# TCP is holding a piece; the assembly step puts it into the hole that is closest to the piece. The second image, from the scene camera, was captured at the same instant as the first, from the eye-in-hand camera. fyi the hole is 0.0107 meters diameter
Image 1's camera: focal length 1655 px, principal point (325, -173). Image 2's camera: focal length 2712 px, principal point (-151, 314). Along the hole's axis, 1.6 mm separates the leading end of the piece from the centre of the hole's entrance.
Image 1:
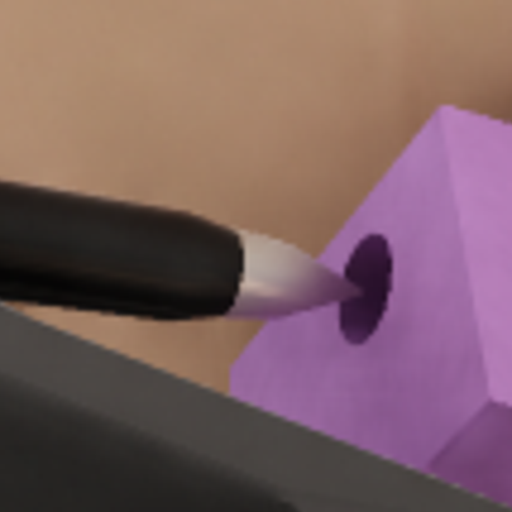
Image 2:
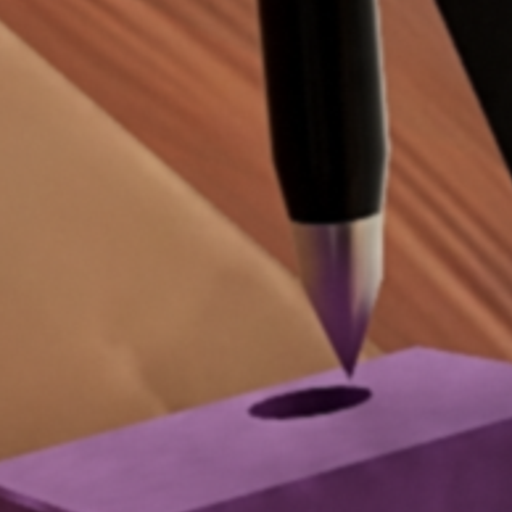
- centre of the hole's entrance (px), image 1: (364, 288)
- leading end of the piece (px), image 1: (366, 292)
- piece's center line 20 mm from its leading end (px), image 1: (173, 264)
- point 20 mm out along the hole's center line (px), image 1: (174, 242)
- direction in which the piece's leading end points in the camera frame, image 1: [0.87, 0.25, 0.44]
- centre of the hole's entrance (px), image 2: (309, 402)
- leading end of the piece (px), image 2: (350, 380)
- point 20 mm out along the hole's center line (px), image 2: (273, 176)
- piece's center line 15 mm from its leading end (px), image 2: (335, 212)
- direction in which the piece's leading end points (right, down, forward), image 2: [0.13, 0.96, 0.26]
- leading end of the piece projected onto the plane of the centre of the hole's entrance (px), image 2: (353, 398)
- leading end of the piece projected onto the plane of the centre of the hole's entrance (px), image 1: (380, 296)

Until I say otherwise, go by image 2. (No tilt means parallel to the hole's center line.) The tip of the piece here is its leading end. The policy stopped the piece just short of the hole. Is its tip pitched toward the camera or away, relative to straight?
Its tip is pitched away from the camera.

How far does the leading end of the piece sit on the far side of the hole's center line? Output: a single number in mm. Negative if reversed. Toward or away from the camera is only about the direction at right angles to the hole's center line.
-1.0

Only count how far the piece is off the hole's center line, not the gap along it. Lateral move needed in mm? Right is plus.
-3.7 mm

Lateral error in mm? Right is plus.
3.7 mm
